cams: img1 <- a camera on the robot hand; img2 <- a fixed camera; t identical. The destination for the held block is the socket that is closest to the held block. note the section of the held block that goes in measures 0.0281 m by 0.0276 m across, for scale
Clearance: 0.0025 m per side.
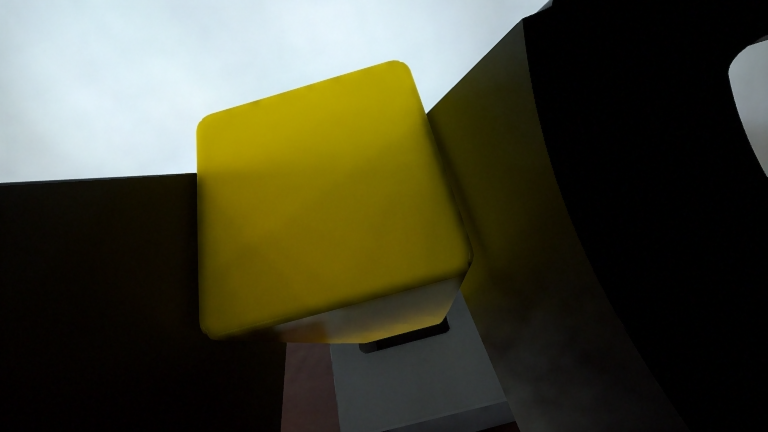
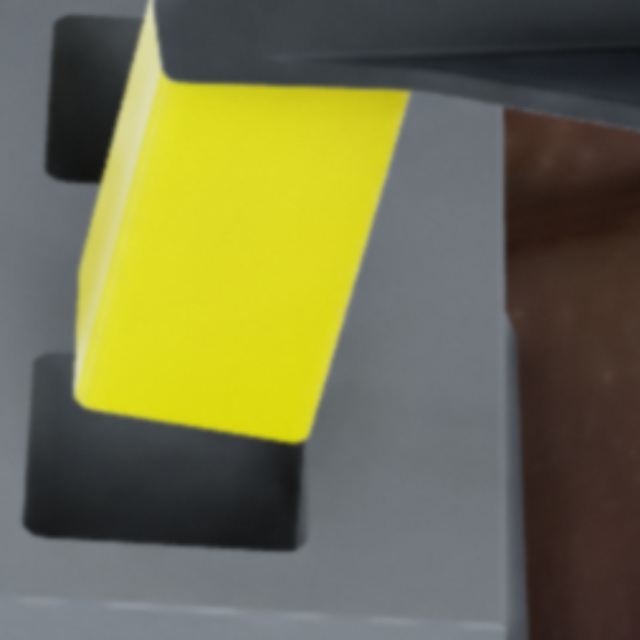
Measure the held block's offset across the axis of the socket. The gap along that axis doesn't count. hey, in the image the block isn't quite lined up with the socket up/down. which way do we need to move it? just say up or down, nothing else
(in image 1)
up

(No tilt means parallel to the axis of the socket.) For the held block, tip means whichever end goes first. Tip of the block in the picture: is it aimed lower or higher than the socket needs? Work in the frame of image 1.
higher

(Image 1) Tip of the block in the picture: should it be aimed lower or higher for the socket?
lower

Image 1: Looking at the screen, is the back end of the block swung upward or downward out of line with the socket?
downward

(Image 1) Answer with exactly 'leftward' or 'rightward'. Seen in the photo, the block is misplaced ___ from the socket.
rightward

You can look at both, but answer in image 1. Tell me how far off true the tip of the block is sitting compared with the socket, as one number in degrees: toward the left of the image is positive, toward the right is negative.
4°

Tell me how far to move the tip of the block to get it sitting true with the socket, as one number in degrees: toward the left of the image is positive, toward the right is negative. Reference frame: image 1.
-4°
